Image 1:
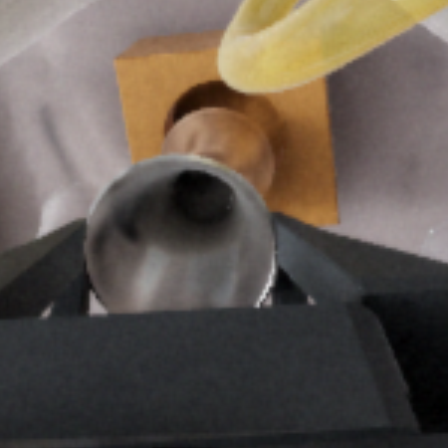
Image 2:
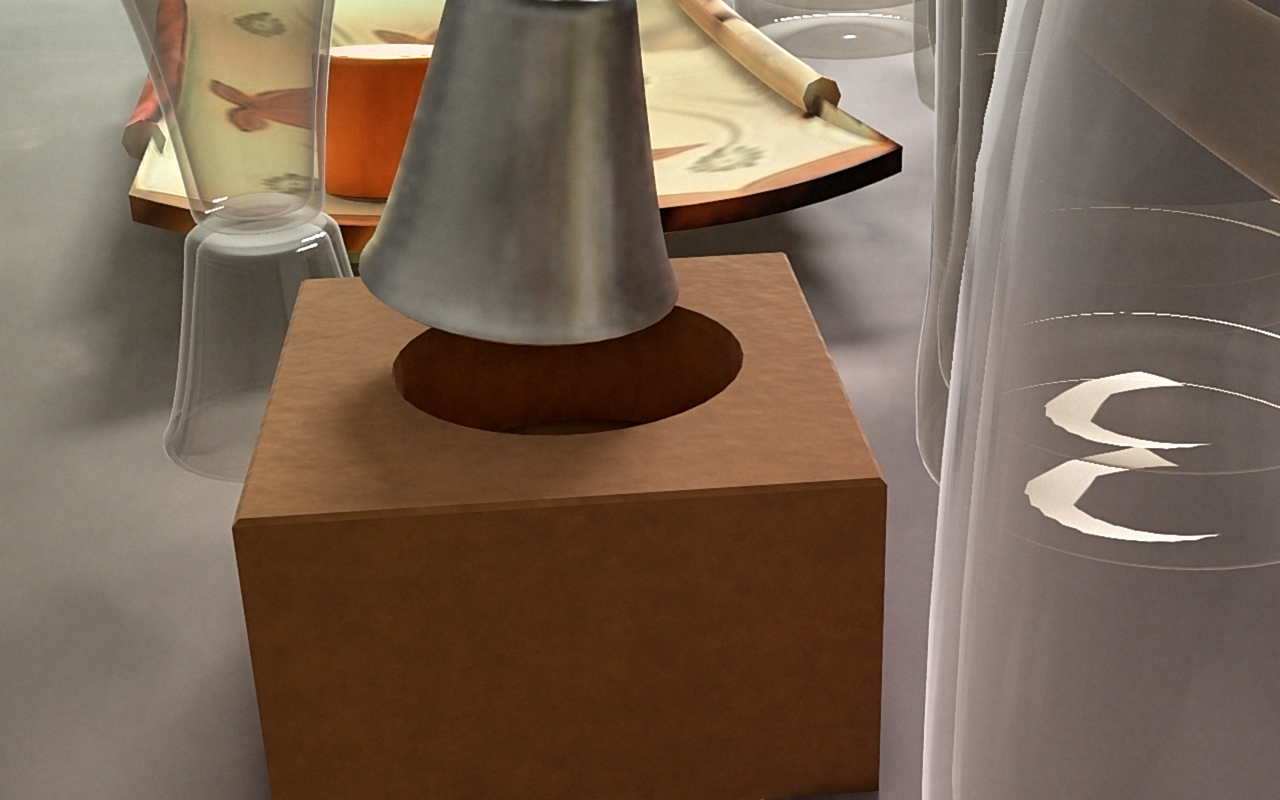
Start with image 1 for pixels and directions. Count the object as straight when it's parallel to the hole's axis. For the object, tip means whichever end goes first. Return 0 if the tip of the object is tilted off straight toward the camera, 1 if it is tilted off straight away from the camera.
1

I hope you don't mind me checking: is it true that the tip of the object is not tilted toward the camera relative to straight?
Yes

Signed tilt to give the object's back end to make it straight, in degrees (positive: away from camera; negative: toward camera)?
+8°

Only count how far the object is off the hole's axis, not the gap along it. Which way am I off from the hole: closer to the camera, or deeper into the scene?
Deeper into the scene.

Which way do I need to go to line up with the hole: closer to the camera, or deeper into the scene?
Closer to the camera.
